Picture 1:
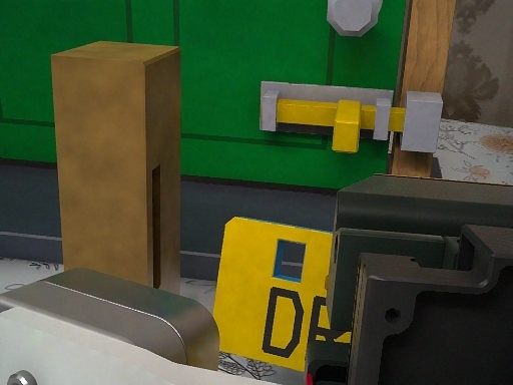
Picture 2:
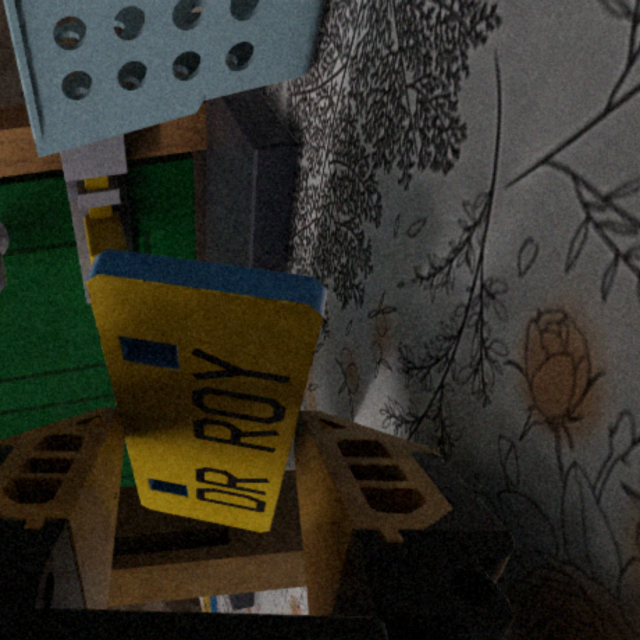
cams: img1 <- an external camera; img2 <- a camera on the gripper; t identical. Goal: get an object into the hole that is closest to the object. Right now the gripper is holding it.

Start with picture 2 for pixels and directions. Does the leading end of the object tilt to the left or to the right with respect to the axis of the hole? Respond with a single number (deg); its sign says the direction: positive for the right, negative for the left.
1
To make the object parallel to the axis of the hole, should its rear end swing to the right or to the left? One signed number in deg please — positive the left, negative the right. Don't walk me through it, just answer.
-1
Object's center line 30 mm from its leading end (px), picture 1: [304, 298]
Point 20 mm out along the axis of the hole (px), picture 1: [213, 237]
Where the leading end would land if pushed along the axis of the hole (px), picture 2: [206, 545]
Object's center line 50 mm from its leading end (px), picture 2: [205, 449]
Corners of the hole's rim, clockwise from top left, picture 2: [108, 538], [226, 526], [230, 544], [108, 557]
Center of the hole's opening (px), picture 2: [168, 541]
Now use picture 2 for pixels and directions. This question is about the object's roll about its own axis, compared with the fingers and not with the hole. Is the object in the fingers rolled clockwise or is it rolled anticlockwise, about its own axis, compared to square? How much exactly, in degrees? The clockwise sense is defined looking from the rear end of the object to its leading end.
Clockwise, 11 deg
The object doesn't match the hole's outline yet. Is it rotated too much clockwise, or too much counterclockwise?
It's rotated too much clockwise.
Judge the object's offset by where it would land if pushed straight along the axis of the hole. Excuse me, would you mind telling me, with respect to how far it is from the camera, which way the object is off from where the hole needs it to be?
Too near the camera
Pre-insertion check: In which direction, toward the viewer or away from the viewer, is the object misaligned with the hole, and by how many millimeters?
Toward the viewer, 2.3 mm
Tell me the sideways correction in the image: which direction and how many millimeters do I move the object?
Left, 14.2 mm
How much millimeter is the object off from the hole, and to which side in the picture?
14.2 mm to the right
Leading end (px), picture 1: [221, 280]
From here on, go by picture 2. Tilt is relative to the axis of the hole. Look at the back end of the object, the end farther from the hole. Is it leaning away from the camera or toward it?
Toward it
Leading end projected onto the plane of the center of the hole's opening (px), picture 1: [153, 271]
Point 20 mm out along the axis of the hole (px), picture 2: [166, 513]
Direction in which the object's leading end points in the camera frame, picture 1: [-0.92, -0.14, 0.36]
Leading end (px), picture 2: [206, 511]
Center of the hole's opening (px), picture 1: [156, 230]
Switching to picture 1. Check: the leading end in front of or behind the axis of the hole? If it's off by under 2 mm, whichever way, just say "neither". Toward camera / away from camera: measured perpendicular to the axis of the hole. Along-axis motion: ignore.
Behind
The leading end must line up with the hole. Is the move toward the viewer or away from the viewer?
Toward
